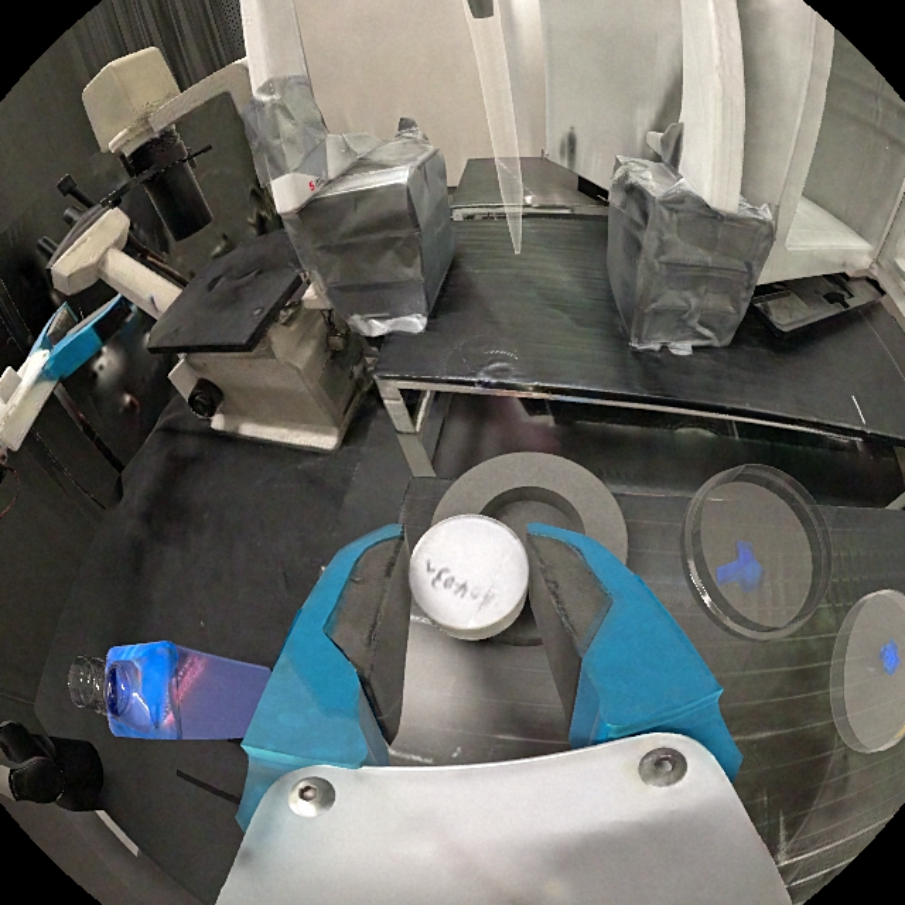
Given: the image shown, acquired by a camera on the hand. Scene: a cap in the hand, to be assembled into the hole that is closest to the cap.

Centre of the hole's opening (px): [529, 536]
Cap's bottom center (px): [472, 585]
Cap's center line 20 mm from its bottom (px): [468, 572]
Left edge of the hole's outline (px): [472, 540]
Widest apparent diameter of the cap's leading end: 109 px
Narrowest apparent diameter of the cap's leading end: 104 px
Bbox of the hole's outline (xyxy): [472, 486, 585, 592]
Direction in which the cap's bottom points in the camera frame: [0.11, 0.53, 0.84]
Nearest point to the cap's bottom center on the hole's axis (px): [529, 532]
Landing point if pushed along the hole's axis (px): [473, 588]
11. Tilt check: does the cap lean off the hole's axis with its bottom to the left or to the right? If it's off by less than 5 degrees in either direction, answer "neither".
neither
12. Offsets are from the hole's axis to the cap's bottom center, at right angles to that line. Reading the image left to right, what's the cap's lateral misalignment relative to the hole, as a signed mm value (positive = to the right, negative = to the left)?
-22.7 mm
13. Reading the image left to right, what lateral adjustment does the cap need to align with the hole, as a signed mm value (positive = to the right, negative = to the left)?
+22.7 mm
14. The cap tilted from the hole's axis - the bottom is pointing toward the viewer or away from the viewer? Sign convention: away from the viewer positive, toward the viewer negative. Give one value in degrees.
+1
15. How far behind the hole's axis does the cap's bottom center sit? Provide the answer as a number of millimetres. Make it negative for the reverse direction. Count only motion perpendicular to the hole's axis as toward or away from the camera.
-20.3
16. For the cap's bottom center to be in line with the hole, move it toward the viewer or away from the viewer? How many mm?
Away, 20.3 mm
